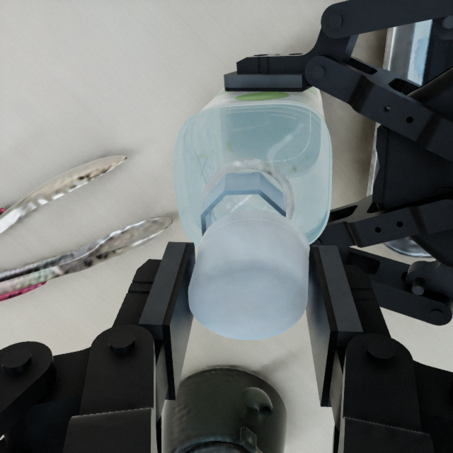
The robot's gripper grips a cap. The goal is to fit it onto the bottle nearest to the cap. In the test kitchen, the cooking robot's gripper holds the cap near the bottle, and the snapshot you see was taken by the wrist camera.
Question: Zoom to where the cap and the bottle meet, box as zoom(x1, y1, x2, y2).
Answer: zoom(160, 160, 330, 330)
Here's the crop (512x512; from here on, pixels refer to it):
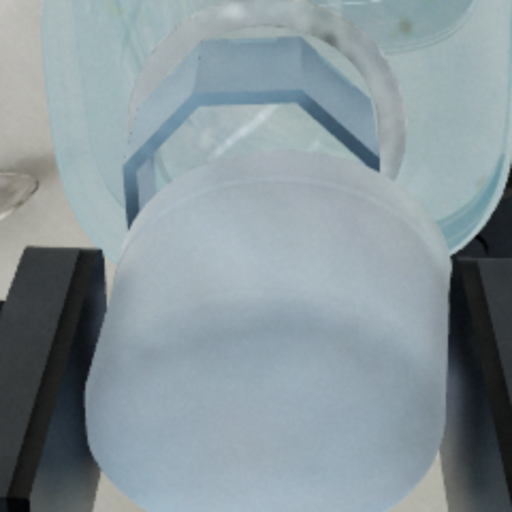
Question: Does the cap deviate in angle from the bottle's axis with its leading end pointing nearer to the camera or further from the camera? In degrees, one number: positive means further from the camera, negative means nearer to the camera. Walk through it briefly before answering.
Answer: Leading end at (283, 279)
20 mm back along its center line: (280, 437)
If it were straight, that would be at (283, 389)
The difference has a component of 52.3 px further from the camera
At about 9.98 px/mm, that's 52.3 / 9.98 = 5.2 mm
Its back end leans asin(5.2 / 20) = 15° that way, so its leading end points nearer to the camera
=> -15
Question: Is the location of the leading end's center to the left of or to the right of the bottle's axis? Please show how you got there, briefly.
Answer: Leading end at (283, 279), bottle at (253, 210)
Gap along the axis ≈ 7.8 mm
Pushed straight on, it lands at (283, 243)
Its miss has a component of 31.0 px to the right
Scale that way ≈ 9.88 px/mm
Offset = 31.0 / 9.88 = 3.1 mm
=> Right
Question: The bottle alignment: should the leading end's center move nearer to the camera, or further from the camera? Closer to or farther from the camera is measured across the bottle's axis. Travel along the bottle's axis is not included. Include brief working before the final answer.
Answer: Leading end at (283, 279), bottle at (253, 210)
Gap along the axis ≈ 7.8 mm
Pushed straight on, it lands at (283, 243)
Its miss has a component of 32.1 px further from the camera
Scale that way ≈ 8.91 px/mm
Offset = 32.1 / 8.91 = 3.6 mm
=> Nearer
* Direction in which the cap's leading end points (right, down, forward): [0.06, -0.64, 0.77]
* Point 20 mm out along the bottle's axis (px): (249, 306)
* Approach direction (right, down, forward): [0.05, -0.41, 0.91]
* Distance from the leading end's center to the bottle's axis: 4.8 mm
